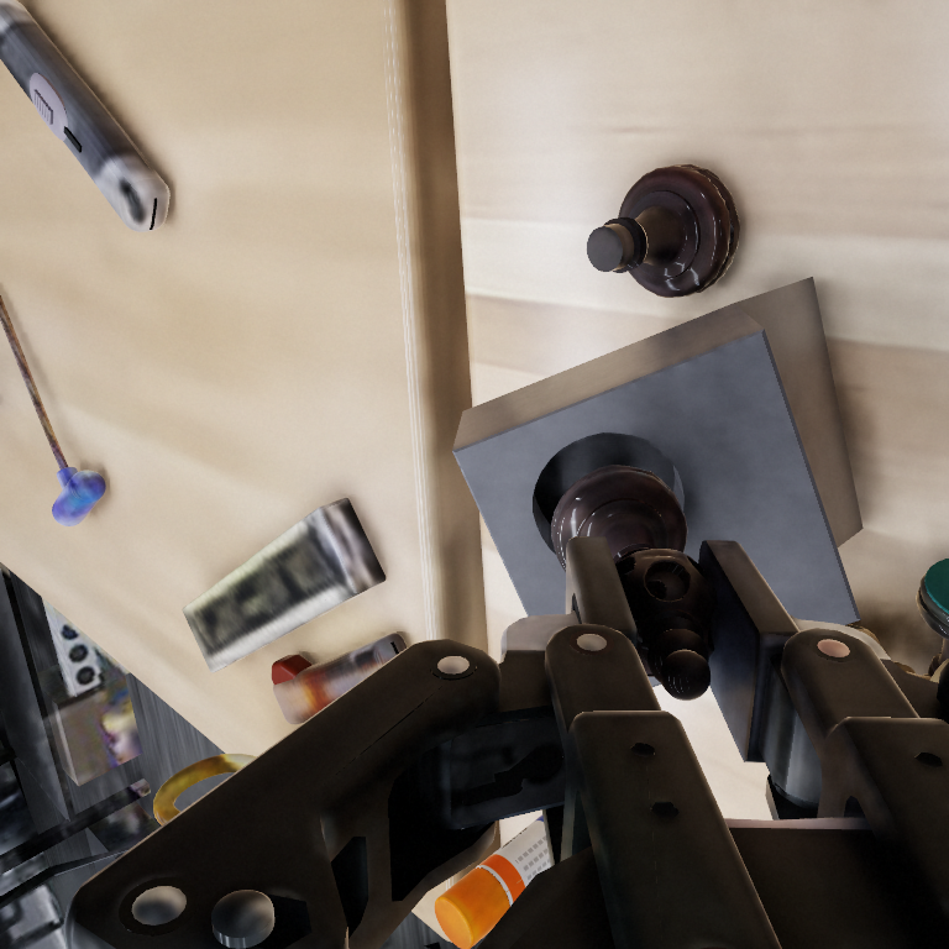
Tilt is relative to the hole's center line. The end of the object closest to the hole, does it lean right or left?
It leans left.

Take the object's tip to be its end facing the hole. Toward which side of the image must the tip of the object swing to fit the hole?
Right

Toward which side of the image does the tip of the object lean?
Left

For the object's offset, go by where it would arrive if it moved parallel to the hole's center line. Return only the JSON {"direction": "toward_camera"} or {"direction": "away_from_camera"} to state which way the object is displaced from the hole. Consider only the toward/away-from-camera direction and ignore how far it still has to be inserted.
{"direction": "away_from_camera"}

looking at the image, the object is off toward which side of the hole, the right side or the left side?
the right side

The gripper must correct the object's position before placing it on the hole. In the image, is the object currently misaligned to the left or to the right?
To the right

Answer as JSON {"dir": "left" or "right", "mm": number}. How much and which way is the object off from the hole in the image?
{"dir": "right", "mm": 1}

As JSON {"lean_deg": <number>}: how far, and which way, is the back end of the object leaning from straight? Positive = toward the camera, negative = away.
{"lean_deg": 2.2}

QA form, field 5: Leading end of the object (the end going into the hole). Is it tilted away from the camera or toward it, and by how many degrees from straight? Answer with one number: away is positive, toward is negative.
2.2°

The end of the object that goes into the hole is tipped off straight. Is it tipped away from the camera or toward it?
away
